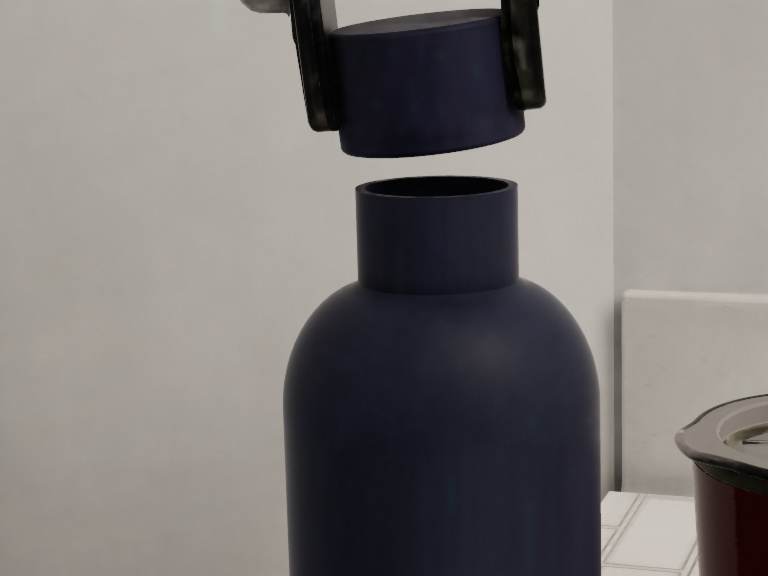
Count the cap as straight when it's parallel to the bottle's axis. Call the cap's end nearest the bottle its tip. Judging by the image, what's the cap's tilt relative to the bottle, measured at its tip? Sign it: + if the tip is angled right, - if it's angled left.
5°

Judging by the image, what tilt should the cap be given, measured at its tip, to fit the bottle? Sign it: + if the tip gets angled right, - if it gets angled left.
-5°

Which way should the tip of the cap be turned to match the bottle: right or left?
Left

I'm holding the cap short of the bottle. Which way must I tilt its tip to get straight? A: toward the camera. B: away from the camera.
A

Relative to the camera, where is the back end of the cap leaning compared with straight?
Toward the camera

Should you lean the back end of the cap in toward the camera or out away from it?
away

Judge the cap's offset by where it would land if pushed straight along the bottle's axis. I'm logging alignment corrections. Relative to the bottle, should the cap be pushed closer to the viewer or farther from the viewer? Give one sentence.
It should be pushed closer to the viewer.

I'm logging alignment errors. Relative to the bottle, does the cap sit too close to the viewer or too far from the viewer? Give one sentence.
It sits too far from the viewer.
